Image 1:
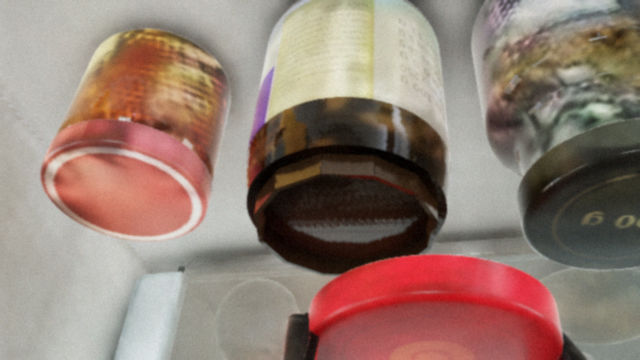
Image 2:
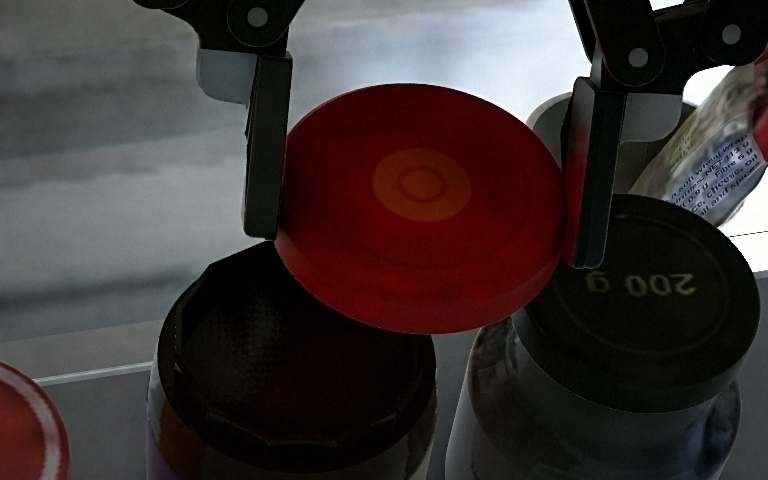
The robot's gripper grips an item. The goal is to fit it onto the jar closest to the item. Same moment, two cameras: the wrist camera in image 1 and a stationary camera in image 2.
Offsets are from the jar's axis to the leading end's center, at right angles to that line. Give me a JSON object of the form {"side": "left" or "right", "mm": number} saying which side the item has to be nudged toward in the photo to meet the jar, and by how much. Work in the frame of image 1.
{"side": "left", "mm": 23.7}

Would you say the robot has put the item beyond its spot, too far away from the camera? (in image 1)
No

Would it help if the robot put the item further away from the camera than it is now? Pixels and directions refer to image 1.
Yes

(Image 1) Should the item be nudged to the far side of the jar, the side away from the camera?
Yes
